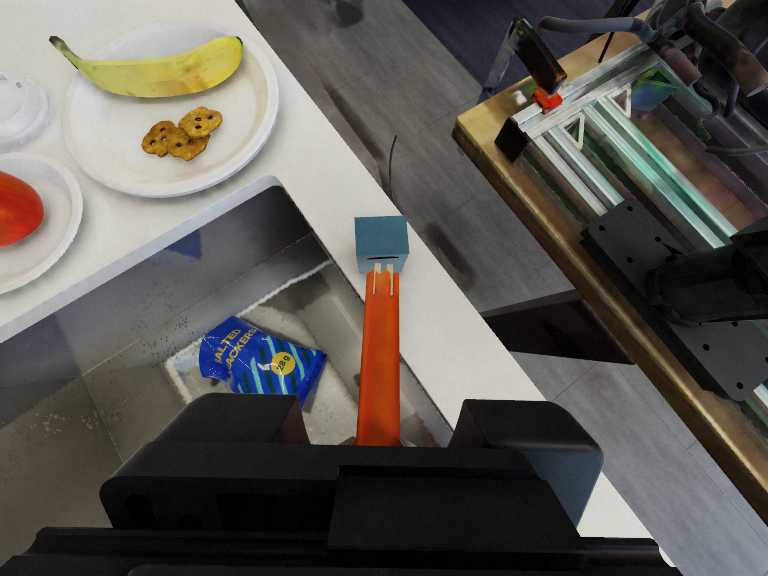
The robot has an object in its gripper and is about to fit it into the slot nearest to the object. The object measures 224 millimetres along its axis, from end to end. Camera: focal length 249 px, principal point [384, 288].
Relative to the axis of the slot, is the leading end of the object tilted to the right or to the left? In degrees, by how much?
Right, 5°

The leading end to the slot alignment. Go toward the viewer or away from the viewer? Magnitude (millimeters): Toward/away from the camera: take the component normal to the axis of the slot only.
Hard to tell from this view: somewhere between 5.0 mm toward and 7.0 mm away. I'd look again from closer, or from another side.

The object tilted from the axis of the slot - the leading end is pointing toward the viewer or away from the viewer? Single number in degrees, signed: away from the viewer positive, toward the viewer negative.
17

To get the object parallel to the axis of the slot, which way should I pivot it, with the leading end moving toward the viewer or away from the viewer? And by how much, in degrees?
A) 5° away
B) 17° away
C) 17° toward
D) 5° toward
C

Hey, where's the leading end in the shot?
[383, 264]

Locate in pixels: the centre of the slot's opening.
[383, 257]

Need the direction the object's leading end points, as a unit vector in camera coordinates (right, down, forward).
[0.03, -0.88, 0.47]

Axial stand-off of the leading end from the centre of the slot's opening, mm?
7.1 mm

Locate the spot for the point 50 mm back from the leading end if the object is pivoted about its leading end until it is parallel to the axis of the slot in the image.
[388, 327]

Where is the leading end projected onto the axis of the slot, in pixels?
[383, 266]
